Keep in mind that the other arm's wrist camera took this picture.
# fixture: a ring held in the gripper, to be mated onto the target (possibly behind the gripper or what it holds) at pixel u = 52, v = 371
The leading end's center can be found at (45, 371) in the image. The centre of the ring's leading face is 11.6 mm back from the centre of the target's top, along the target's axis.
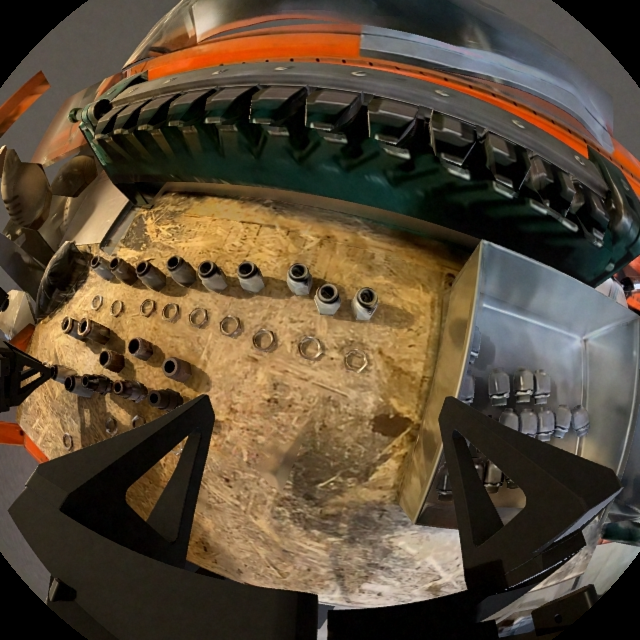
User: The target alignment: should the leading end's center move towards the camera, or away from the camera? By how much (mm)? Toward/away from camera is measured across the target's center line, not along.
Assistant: Can't tell exactly from this view: probably between 7 mm towards and 7 mm away. I'd look again from closer, or from another side.
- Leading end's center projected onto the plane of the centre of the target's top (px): (51, 372)
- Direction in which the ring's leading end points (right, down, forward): [-0.01, 0.33, 0.95]
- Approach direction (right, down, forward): [0.02, 0.33, 0.94]
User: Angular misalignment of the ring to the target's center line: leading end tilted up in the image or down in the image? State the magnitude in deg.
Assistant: 0 deg
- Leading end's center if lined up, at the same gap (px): (46, 369)
